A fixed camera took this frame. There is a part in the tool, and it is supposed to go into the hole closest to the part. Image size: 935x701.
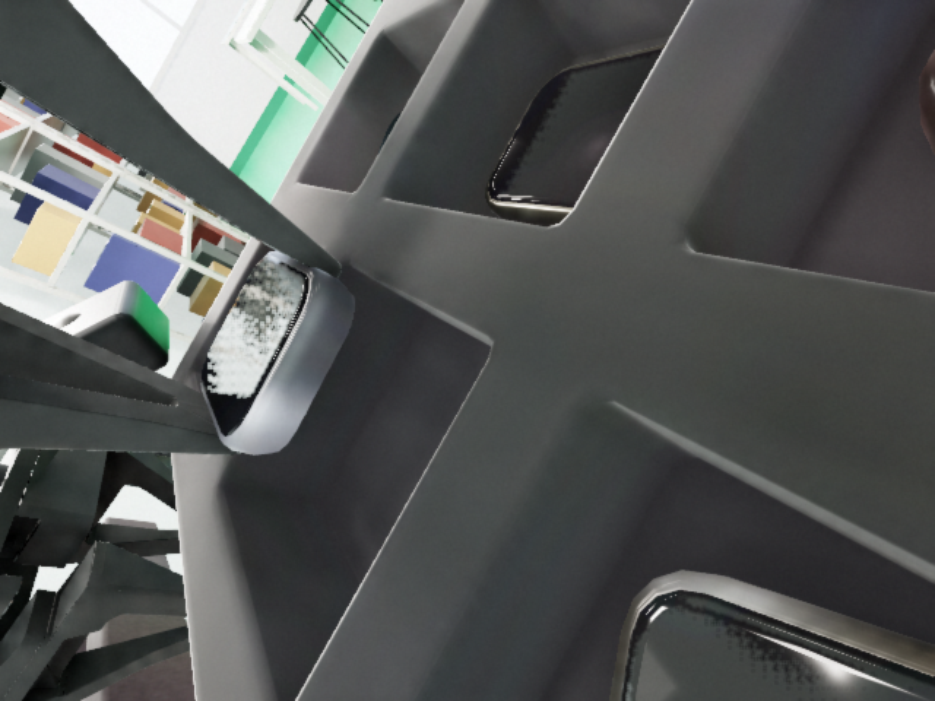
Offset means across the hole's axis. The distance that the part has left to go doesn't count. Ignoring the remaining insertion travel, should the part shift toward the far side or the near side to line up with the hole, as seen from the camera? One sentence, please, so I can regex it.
It should shift toward the near side.
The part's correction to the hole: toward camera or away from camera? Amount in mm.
Toward camera, 21.2 mm.
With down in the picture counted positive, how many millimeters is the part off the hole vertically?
-13.5 mm
